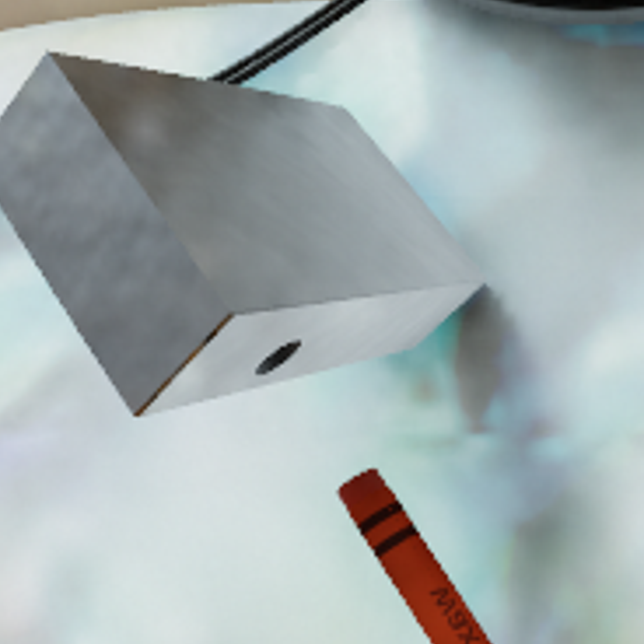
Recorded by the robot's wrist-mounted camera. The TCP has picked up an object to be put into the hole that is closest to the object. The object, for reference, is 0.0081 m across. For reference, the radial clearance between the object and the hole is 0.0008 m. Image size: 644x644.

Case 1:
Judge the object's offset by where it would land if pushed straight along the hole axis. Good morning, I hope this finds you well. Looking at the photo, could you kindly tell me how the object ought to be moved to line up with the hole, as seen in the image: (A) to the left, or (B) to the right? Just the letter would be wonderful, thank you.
B

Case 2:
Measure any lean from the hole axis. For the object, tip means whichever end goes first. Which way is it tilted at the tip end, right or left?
right

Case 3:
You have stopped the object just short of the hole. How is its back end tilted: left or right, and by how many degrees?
Left, 4°

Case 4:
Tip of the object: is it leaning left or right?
Right.
